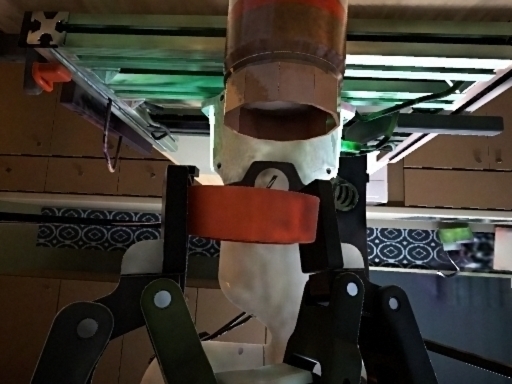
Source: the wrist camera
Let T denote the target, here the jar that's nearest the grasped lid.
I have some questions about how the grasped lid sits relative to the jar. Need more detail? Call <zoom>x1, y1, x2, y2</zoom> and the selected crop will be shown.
<zoom>130, 40, 400, 310</zoom>
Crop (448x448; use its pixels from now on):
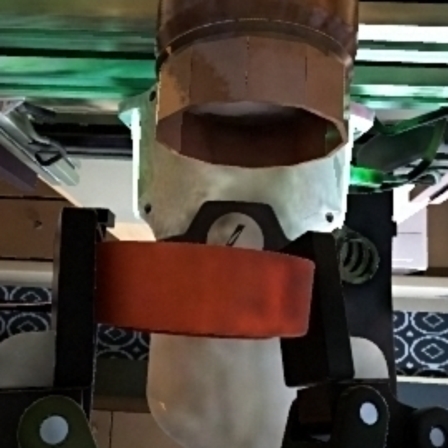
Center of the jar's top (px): x=249, y=140
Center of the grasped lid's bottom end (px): x=198, y=256
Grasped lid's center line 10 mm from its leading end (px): x=195, y=297
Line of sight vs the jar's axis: 70°
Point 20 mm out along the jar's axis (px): x=246, y=215
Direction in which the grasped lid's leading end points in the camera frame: [0.07, -0.99, 0.10]
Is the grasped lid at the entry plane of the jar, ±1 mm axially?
No
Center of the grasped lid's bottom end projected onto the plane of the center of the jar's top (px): x=205, y=135
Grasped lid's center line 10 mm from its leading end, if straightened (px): x=196, y=297
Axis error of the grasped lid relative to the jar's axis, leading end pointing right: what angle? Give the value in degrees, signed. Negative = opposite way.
1
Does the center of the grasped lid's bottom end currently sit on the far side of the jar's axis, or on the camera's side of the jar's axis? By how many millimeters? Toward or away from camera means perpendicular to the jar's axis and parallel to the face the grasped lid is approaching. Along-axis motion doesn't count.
2.5 mm to the camera's side
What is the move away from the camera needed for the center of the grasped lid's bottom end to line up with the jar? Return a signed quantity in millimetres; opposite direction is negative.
2.5
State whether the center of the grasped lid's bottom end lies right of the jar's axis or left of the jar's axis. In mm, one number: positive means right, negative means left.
-11.5
